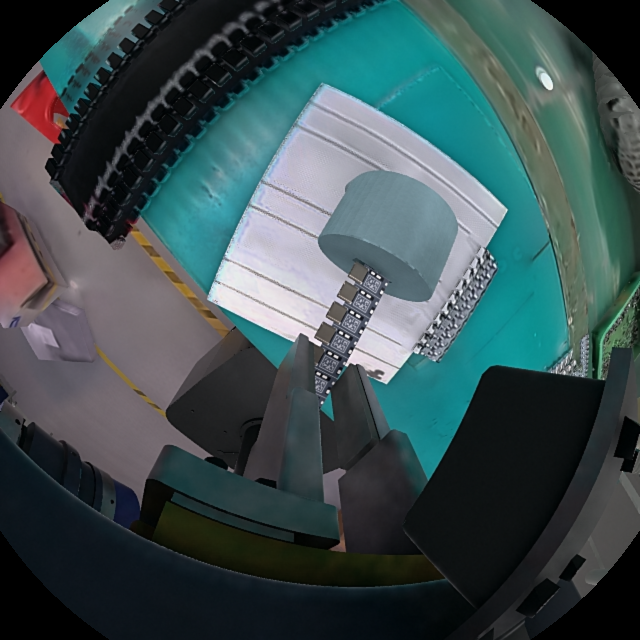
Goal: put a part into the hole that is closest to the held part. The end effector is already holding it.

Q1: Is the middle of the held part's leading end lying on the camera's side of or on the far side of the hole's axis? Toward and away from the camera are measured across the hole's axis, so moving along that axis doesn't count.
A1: Camera's side

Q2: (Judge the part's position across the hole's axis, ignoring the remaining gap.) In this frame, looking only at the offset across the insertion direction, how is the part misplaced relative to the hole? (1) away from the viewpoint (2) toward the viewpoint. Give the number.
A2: 2

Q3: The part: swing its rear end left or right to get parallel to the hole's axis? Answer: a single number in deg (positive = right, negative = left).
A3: 0
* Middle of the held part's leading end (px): (373, 270)
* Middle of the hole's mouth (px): (373, 271)
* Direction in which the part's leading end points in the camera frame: [0.47, -0.88, 0.06]
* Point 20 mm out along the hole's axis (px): (355, 304)
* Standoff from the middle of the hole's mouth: 1.6 mm
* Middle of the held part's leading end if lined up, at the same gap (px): (371, 273)
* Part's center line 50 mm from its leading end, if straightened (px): (325, 362)
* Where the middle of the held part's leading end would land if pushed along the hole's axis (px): (375, 267)
